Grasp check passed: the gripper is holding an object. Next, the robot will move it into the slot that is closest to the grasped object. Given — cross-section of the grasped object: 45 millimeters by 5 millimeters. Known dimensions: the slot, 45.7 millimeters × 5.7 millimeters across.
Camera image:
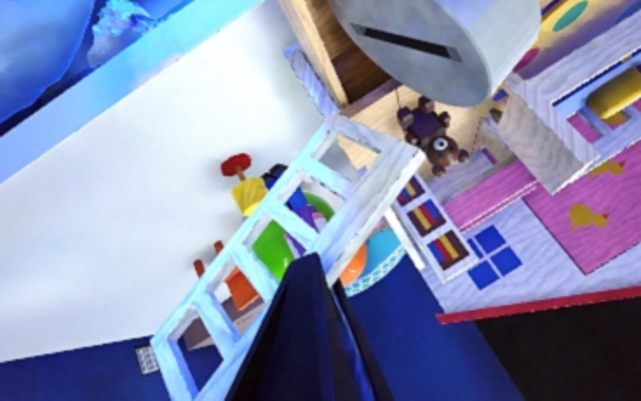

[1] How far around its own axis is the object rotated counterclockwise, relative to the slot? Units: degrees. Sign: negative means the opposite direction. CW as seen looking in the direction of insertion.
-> 1
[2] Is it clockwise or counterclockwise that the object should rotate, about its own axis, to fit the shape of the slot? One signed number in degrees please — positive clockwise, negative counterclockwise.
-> 1
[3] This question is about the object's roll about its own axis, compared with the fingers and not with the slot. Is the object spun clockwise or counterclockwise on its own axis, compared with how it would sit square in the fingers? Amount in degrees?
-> 2° counterclockwise
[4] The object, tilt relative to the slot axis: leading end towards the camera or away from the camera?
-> away
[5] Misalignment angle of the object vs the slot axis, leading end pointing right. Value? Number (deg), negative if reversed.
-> -3
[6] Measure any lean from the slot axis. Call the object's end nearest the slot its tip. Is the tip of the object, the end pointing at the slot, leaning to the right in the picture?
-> No
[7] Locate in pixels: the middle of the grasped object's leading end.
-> [374, 131]
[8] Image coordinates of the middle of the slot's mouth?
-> [398, 40]
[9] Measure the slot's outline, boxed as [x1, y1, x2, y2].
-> [356, 25, 451, 58]
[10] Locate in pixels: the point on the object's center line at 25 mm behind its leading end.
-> [330, 188]
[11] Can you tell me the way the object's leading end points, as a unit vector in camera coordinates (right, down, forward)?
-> [0.62, -0.77, 0.18]
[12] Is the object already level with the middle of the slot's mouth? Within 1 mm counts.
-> no
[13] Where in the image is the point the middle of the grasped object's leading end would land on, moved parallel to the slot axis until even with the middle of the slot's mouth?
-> [429, 66]
